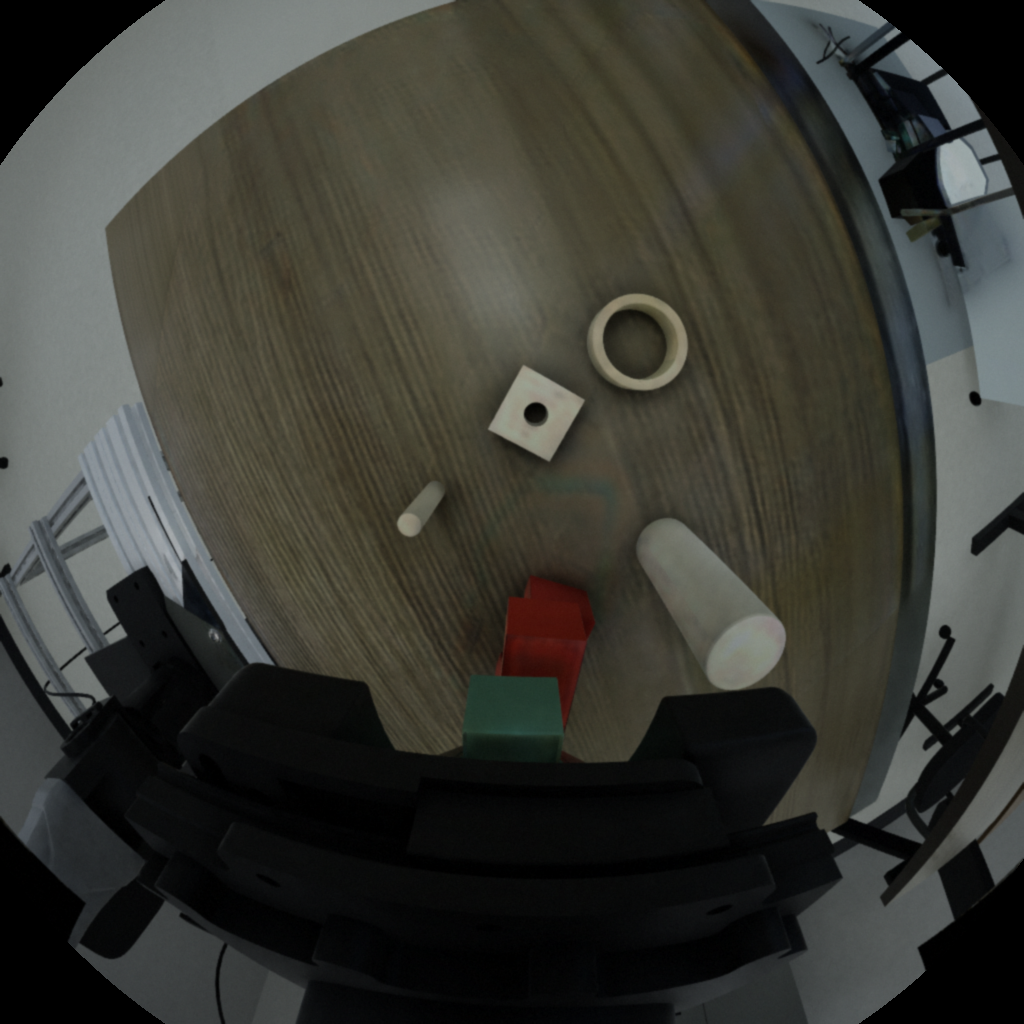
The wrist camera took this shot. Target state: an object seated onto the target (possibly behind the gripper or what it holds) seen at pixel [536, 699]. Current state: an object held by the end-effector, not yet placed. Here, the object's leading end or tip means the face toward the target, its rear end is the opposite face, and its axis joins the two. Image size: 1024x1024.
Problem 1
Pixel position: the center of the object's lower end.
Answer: (511, 734)
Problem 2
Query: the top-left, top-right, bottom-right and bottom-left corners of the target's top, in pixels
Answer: (505, 634), (588, 640), (560, 749), (491, 744)
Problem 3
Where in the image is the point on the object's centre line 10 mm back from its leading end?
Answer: (510, 754)
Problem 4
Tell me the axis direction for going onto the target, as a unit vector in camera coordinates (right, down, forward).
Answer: [0.02, -0.30, 0.95]
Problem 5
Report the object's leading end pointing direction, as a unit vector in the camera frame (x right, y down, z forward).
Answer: [0.01, -0.29, 0.96]
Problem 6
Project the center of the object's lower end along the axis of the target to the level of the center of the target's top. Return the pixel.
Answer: (511, 712)
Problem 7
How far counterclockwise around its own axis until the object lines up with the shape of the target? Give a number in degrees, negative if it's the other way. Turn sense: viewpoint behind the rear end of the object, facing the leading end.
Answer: -4
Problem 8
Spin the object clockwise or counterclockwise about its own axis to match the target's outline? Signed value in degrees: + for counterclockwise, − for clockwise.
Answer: -4
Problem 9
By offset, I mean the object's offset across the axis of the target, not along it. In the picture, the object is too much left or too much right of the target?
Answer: Too much left
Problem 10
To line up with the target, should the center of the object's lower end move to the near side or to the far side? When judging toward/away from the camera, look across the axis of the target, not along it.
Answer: near side
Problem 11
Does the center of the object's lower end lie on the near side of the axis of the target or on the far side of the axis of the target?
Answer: far side
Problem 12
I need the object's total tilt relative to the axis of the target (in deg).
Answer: 1 deg
